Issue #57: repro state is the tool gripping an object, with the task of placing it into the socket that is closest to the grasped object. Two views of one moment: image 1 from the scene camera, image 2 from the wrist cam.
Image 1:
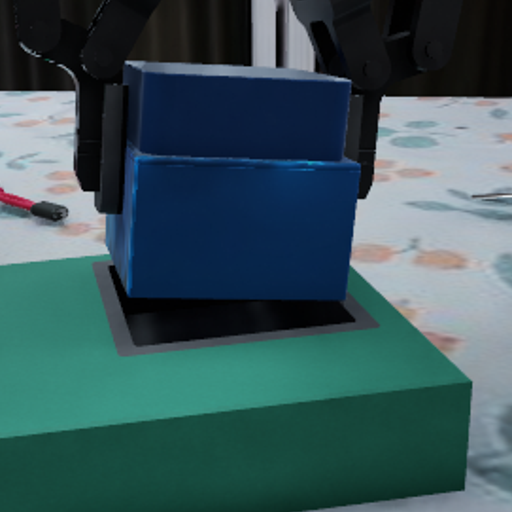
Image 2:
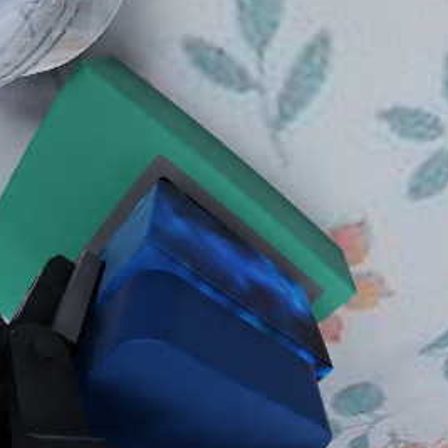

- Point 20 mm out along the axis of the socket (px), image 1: x=219, y=230
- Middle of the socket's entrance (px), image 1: x=220, y=291
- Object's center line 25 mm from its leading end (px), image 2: x=174, y=351
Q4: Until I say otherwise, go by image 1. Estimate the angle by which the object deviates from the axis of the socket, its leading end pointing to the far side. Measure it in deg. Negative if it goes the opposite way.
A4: -6
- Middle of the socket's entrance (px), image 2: x=179, y=294
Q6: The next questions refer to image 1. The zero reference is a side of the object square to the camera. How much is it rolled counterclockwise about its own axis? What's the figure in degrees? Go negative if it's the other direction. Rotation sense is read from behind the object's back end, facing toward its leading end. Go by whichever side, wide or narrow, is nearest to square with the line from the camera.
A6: +14
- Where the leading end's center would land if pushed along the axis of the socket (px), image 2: x=180, y=288
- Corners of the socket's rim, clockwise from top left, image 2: x=162, y=174, x=306, y=292, x=191, y=380, x=67, y=292
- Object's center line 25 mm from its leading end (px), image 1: x=220, y=189
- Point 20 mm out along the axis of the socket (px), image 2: x=168, y=330
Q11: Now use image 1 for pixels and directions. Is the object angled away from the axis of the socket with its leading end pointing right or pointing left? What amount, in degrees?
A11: 6 deg left
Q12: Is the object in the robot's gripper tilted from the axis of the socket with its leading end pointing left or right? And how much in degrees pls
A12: 6 deg left
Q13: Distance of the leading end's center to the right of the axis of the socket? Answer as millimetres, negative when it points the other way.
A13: -1.7
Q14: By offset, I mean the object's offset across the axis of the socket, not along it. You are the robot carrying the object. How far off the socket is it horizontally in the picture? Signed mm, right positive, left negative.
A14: -1.7 mm
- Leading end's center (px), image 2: x=177, y=299
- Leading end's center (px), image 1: x=214, y=268
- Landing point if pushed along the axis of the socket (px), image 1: x=215, y=288
